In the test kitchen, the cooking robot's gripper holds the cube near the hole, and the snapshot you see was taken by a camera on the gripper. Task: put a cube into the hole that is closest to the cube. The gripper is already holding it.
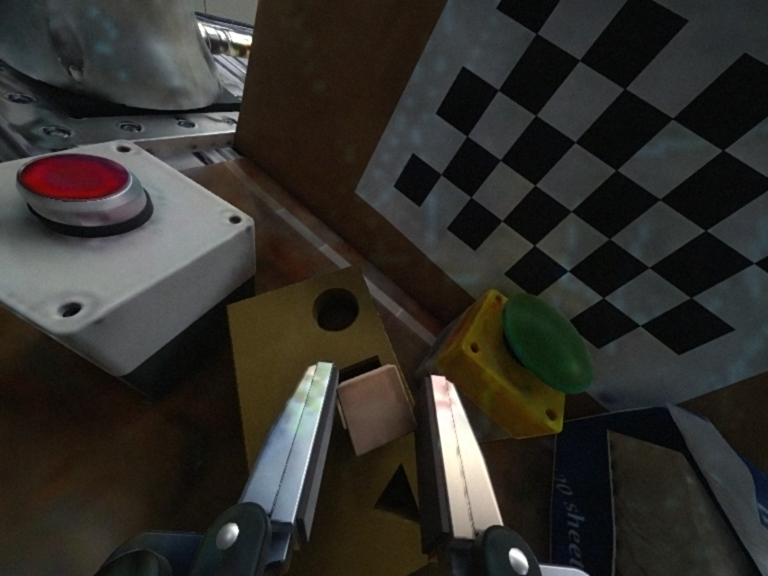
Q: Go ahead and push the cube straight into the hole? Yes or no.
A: No. Swing the cube's back end 4 degrees left and 9 degrees up in the image, pivoting on its leading end. Shift the cube 4.8 mm left and 3.5 mm up in the image. Then push it straight in.
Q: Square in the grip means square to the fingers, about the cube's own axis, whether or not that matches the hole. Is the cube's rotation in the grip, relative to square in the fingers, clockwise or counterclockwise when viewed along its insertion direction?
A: Counterclockwise
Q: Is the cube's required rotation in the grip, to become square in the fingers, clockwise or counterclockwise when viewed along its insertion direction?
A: Clockwise
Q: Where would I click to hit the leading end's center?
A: (373, 399)
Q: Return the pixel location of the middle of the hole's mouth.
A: (362, 389)
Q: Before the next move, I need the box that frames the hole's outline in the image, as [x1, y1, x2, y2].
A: [328, 354, 397, 430]
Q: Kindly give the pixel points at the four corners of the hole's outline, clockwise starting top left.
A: (328, 374), (377, 354), (397, 406), (344, 430)
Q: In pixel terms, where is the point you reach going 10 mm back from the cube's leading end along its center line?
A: (375, 403)
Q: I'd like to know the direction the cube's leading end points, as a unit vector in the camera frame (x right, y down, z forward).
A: [-0.09, 0.28, 0.96]
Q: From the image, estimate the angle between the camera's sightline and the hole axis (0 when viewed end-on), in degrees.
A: 4 degrees
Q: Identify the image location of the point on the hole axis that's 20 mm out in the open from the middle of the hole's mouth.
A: (358, 386)
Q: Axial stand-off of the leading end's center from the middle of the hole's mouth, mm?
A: Unclear when looking along the axis: roughly 0 to 10 mm. A look from the side would settle it.
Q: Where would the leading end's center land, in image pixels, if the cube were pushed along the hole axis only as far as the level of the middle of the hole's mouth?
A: (373, 399)
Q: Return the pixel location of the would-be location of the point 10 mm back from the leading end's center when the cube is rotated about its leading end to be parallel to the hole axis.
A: (373, 398)
